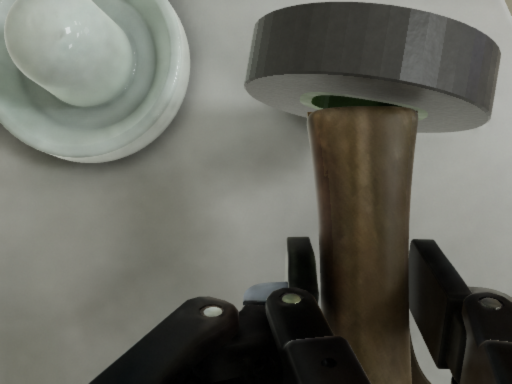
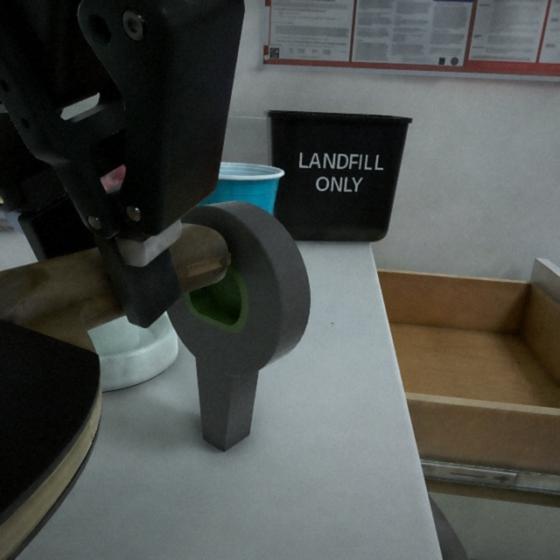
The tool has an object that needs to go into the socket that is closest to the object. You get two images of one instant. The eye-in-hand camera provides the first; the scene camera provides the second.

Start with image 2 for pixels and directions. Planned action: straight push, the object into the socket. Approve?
Not yet. Tilt the object's tail end 4 degrees toward the top of the picture and 10 degrees away from the viewer, pivoting on its leading end. Shift the object 20.3 mm toward the bottom of the picture and 6.4 mm away from the viewer. Then push it straight in.
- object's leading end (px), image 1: [361, 112]
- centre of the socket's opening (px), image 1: [361, 108]
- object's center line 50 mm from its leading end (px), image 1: [364, 274]
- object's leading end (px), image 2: [200, 252]
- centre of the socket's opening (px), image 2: [213, 294]
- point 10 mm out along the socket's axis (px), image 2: [197, 299]
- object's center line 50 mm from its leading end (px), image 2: [117, 280]
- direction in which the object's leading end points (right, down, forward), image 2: [0.47, -0.26, 0.84]
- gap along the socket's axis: 5.7 mm
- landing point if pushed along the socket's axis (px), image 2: [209, 250]
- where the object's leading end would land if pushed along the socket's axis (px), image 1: [364, 94]
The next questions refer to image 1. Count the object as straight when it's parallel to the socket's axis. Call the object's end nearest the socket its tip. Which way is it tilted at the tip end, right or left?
left
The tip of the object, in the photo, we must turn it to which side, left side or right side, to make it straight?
right
